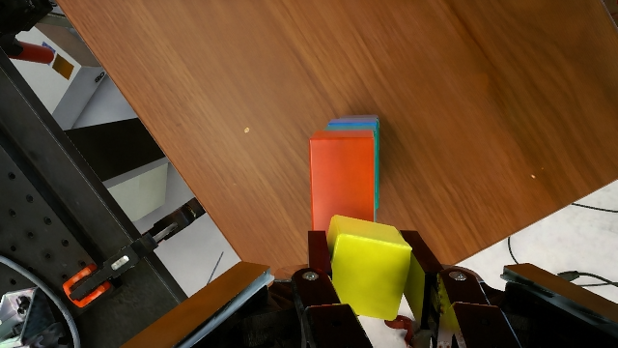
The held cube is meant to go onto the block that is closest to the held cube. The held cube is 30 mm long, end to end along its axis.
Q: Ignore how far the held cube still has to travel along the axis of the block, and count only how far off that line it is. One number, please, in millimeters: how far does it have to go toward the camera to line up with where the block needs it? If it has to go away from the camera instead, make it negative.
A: +16.7 mm
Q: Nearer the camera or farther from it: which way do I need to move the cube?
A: Nearer the camera.
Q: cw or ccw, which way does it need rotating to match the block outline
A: ccw
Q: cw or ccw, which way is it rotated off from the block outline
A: cw
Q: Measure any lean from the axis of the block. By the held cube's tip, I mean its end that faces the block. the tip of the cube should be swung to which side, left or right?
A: right
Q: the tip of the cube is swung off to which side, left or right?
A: left
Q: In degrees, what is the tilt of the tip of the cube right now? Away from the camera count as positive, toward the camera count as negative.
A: +5.7°
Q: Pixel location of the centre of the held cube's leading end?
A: [356, 251]
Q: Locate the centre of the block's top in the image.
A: [342, 202]
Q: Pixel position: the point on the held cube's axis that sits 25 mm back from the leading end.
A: [366, 273]
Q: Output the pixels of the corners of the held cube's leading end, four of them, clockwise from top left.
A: [332, 212], [397, 226], [380, 289], [317, 276]
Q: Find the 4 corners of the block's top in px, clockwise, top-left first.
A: [307, 138], [374, 136], [375, 264], [312, 263]
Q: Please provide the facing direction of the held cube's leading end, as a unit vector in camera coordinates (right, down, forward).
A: [-0.02, -0.14, 0.99]
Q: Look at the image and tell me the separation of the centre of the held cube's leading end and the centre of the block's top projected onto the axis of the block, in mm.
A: 14.3 mm
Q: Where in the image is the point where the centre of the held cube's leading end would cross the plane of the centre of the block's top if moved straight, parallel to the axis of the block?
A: [357, 239]
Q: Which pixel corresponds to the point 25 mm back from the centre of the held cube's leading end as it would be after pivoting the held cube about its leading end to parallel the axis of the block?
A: [355, 278]
